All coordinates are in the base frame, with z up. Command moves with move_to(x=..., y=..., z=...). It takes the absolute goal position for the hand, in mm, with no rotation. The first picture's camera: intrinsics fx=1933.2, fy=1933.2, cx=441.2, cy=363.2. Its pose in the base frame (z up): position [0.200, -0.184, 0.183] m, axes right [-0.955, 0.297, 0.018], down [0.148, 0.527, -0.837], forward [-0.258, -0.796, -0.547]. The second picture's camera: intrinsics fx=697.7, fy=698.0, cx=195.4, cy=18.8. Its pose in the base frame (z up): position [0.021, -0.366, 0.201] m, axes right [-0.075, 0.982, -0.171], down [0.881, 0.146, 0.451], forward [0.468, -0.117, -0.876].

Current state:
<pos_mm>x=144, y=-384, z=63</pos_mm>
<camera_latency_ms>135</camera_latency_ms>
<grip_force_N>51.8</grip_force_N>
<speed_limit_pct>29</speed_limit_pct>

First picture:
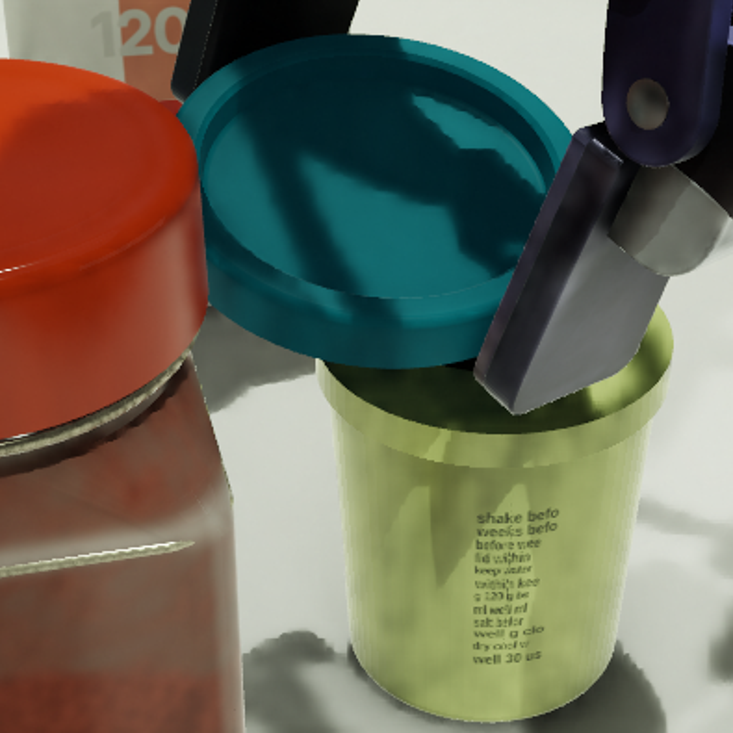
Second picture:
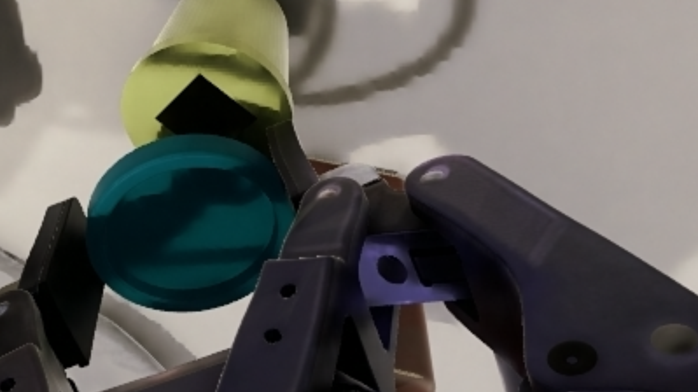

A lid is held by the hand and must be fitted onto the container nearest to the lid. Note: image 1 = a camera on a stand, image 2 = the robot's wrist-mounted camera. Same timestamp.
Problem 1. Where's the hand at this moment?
x=144, y=-384, z=63
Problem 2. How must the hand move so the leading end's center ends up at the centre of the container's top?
move_to(x=128, y=-385, z=43)
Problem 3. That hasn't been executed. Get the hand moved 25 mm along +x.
move_to(x=169, y=-384, z=63)
